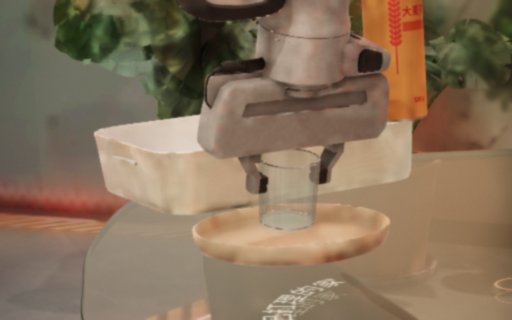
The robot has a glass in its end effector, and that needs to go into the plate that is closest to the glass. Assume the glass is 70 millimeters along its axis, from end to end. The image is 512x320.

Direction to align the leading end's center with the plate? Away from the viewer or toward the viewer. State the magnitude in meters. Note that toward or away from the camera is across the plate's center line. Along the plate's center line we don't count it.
Hard to tell from this view: probably between 0.0170 m away and 0.0370 m away. A closer look or another angle would help.

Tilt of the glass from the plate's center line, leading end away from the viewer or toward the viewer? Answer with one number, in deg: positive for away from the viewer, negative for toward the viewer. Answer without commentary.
8

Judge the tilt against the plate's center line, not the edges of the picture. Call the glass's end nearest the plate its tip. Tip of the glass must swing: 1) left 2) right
2

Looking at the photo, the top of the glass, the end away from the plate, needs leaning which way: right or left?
left
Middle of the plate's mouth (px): (290, 224)
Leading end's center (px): (286, 224)
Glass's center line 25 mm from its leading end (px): (287, 200)
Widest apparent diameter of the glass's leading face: 55 px
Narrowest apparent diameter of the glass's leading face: 20 px
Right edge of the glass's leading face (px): (314, 224)
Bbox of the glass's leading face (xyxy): [259, 214, 314, 234]
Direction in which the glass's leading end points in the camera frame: [-0.03, 0.95, 0.32]
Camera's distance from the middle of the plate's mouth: 149.7 cm
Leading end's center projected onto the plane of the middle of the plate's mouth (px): (287, 228)
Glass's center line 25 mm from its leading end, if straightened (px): (285, 199)
